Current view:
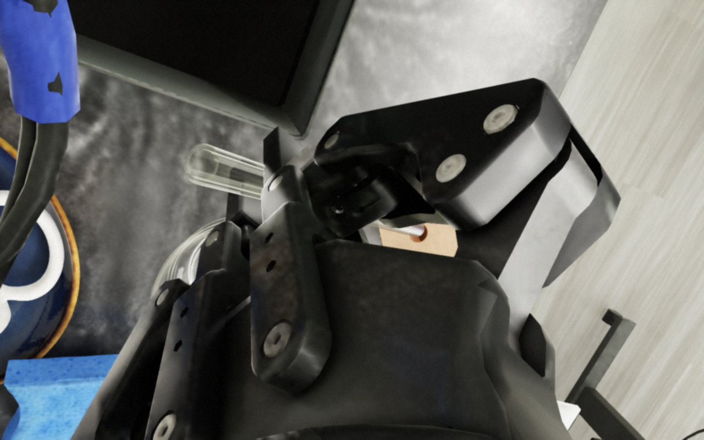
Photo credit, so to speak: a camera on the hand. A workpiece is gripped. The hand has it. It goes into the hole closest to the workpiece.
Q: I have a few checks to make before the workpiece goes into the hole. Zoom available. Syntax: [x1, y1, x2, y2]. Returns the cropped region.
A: [380, 180, 480, 280]
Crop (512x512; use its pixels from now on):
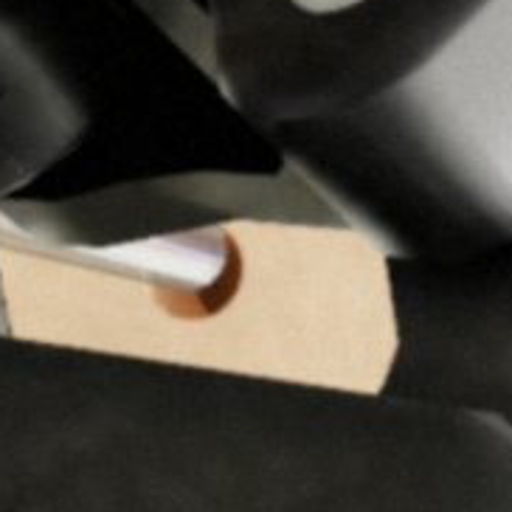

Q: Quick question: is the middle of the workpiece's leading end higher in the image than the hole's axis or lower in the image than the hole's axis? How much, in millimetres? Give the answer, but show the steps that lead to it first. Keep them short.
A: Leading end at (186, 250), hole at (190, 267)
Gap along the axis ≈ 27.7 mm
Pushed straight in, it lands at (238, 264)
Its miss has a component of 2.2 px toward the top of the picture
Scale that way ≈ 7.51 px/mm
Offset = 2.2 / 7.51 = 0.3 mm
=> higher, 0.3 mm

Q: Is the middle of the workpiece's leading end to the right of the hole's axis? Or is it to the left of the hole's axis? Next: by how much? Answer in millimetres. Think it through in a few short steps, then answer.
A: Leading end at (186, 250), hole at (190, 267)
Gap along the axis ≈ 27.7 mm
Pushed straight in, it lands at (238, 264)
Its miss has a component of 48.0 px to the right
Scale that way ≈ 7.38 px/mm
Offset = 48.0 / 7.38 = 6.5 mm
=> right, 6.5 mm

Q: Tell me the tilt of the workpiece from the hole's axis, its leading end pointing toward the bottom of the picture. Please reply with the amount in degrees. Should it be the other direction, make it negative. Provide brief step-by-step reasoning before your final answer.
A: Leading end at (186, 250)
10 mm back along its center line: (165, 243)
If it were straight, that would be at (165, 244)
The difference has a component of 0.5 px toward the top of the picture
At about 8.38 px/mm, that's 0.5 / 8.38 = 0.1 mm
Its tail end leans asin(0.1 / 10) = 1° that way, so its leading end points toward the bottom of the picture
=> 1
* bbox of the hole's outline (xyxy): [140, 216, 242, 320]
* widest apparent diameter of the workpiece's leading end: 83 px
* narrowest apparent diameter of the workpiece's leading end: 80 px
